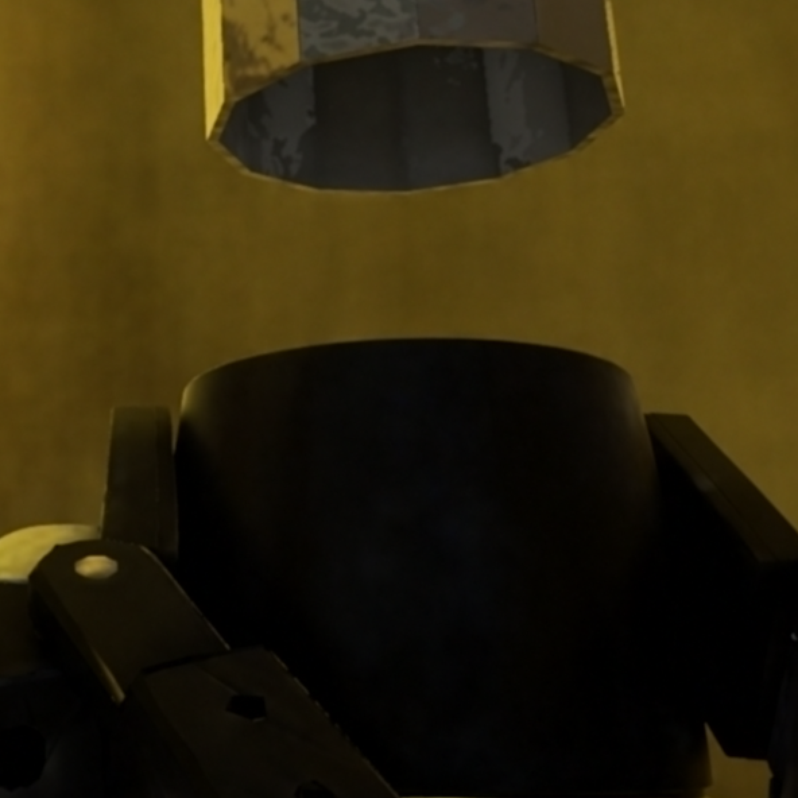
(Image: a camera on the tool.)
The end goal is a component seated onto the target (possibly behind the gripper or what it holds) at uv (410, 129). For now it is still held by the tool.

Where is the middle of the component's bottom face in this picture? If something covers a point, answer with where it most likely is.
[402, 389]
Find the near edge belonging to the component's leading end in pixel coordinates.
[396, 335]
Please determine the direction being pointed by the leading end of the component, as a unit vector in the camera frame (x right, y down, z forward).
[0.01, -0.95, 0.32]
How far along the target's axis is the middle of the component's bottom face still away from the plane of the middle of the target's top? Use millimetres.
32 mm
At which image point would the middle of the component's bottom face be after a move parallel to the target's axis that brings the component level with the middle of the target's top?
[384, 131]
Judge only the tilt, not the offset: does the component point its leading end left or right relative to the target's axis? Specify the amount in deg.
1° right
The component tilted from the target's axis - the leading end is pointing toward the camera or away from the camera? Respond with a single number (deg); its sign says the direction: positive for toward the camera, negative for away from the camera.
-1
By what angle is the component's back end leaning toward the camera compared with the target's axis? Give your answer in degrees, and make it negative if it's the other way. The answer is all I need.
1
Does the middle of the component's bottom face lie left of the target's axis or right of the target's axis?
left
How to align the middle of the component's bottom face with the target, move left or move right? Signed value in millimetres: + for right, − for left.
3
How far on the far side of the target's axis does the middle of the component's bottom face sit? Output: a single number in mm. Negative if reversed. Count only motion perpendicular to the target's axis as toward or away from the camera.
0
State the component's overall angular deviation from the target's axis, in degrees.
1
